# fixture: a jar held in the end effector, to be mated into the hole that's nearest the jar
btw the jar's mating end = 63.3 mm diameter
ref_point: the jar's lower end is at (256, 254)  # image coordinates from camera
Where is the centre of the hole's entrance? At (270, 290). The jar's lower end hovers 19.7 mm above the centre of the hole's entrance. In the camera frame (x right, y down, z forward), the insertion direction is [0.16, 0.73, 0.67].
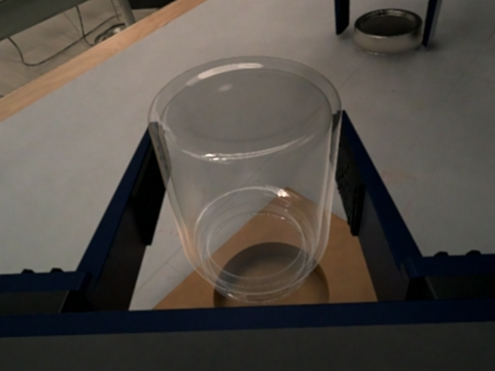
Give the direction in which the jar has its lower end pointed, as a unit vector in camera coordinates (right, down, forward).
[0.07, 0.76, 0.65]

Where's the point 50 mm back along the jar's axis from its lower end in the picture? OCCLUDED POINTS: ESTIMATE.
(251, 191)

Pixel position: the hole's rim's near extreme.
(284, 349)

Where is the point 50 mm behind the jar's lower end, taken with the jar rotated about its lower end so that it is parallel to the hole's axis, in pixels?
(242, 194)

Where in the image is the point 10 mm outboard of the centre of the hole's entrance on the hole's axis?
(267, 281)

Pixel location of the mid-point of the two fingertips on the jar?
(248, 141)

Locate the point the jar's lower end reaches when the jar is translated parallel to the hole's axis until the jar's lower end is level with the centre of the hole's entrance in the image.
(261, 272)

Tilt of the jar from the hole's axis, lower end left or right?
left

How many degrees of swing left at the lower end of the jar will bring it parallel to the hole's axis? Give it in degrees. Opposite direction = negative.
-5

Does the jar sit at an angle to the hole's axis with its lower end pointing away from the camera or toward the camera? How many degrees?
toward, 1°

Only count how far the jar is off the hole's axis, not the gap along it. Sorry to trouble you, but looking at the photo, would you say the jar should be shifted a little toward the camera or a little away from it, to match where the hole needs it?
toward

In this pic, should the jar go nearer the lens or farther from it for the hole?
Nearer
